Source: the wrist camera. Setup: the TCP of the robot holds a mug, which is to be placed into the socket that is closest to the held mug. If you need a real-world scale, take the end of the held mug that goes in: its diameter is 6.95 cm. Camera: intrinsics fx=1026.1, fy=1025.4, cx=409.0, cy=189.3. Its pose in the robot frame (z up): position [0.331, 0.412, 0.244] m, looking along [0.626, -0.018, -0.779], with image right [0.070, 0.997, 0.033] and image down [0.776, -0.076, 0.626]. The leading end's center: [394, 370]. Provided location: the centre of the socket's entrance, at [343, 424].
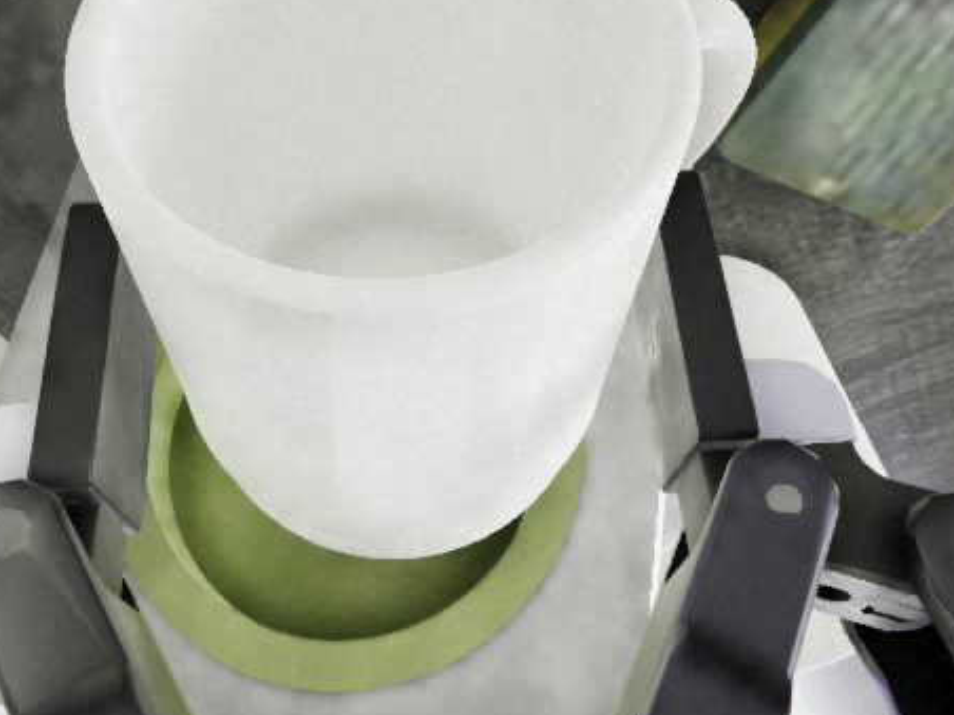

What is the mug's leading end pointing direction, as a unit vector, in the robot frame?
[0.96, -0.06, -0.28]
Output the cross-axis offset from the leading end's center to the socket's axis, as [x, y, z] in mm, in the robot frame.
[2.9, -9.8, 7.1]
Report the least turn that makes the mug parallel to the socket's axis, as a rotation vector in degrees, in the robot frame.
[1, 9, 1]
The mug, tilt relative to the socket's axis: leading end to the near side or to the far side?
Near side
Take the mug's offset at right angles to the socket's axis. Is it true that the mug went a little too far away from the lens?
Yes
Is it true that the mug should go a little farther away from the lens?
No
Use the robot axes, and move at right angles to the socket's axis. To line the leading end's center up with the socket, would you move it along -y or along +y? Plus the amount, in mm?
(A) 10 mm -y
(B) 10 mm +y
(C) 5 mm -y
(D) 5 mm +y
A
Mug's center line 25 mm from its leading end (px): [392, 302]
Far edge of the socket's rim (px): [310, 246]
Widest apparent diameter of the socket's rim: 404 px
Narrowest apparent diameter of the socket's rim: 390 px
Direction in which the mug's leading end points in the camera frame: [0.00, 0.58, 0.82]
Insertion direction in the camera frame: [0.02, 0.45, 0.89]
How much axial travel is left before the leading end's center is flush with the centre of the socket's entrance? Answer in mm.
Hard to tell when looking along the axis: roughly 0 to 19 mm. A side view would help.
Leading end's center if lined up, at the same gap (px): [340, 417]
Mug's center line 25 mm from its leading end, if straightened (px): [390, 324]
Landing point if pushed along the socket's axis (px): [395, 379]
